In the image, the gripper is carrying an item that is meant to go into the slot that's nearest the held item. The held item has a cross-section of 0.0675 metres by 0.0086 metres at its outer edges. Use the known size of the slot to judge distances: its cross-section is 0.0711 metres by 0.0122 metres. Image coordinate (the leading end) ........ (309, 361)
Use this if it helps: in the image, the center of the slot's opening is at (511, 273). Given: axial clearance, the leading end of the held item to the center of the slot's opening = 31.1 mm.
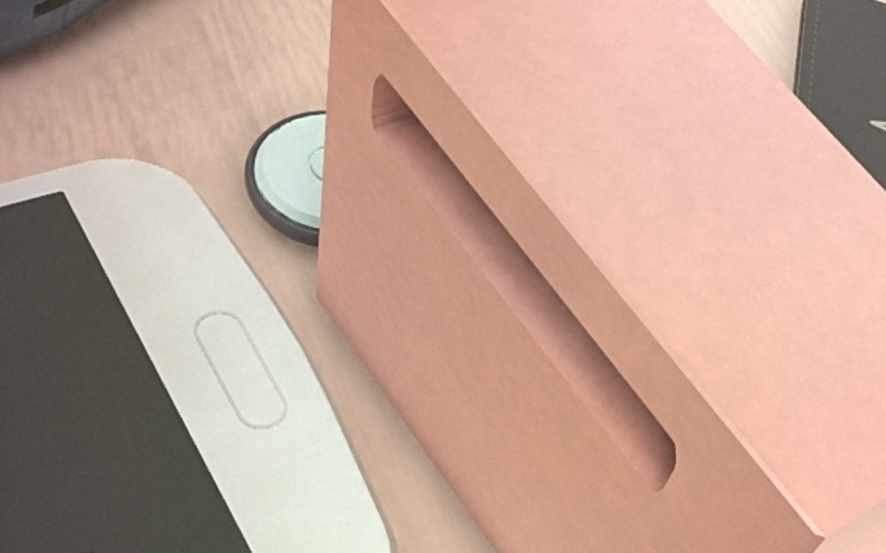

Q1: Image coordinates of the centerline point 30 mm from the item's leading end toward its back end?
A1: (44, 458)
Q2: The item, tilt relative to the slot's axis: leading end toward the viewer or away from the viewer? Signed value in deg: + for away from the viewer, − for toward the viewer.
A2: -1
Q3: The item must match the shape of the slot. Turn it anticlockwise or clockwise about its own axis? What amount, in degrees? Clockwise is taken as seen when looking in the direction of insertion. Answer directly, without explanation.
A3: Anticlockwise, 4°
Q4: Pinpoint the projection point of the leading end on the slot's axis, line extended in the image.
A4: (300, 364)
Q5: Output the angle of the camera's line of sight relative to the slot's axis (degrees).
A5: 63°
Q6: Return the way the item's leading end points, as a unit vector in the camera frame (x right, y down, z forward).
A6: [0.79, -0.35, 0.51]
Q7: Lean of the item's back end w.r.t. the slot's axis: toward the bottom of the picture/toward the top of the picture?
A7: Up
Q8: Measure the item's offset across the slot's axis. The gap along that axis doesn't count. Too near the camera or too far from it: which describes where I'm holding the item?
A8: Too near the camera.
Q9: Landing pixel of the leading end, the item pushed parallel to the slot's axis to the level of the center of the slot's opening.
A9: (524, 268)
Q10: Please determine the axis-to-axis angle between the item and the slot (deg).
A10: 3°
